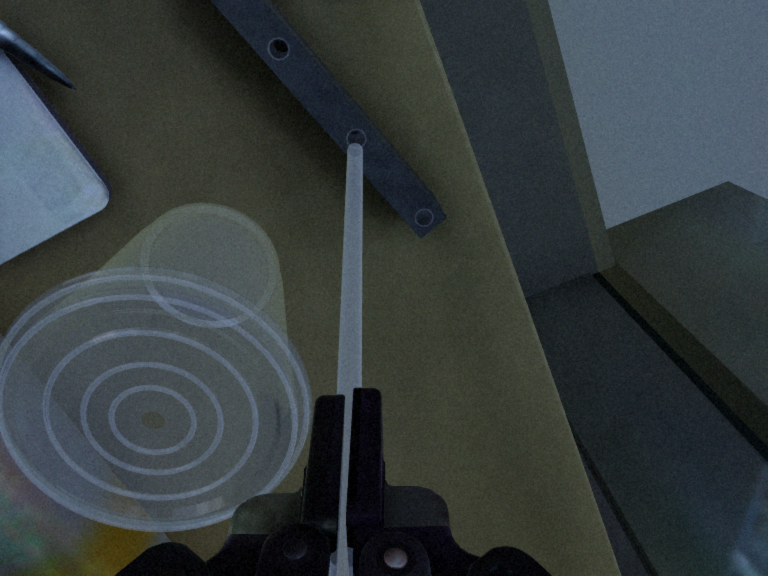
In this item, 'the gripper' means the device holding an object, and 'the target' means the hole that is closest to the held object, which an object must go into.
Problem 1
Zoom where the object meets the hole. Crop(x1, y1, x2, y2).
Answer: crop(290, 120, 390, 220)
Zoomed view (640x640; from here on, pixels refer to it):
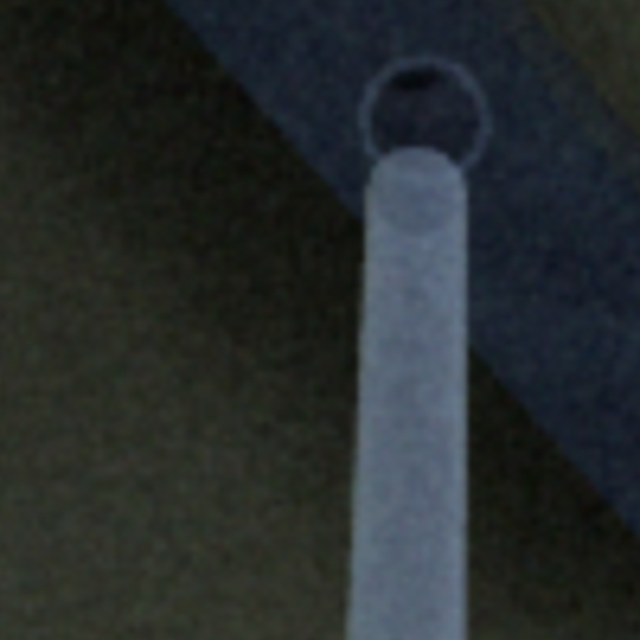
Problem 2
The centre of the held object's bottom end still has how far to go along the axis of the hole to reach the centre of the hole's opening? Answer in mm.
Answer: Hard to tell from nearly end-on: roughly 0 to 18 mm. A side view would settle it.
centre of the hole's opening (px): x=424, y=121
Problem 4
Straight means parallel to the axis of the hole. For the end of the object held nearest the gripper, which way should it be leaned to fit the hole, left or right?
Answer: right
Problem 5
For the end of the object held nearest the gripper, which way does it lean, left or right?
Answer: left
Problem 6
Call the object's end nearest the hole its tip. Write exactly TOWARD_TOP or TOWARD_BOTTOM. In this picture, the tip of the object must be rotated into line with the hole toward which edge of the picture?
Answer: TOWARD_BOTTOM
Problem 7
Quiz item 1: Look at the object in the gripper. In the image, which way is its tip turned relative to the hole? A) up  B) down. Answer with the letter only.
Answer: A
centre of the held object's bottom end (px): x=416, y=191
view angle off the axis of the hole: 13°
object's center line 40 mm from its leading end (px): x=408, y=547
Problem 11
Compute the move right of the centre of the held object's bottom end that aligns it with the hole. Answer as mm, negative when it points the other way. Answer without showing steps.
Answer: 0.7
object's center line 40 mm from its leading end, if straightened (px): x=456, y=372
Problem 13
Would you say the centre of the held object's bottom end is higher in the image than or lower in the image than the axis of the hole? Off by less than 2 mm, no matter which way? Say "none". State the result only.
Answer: lower
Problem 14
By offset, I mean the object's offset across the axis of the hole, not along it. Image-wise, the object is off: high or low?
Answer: Low
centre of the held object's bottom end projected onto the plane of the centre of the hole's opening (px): x=415, y=182
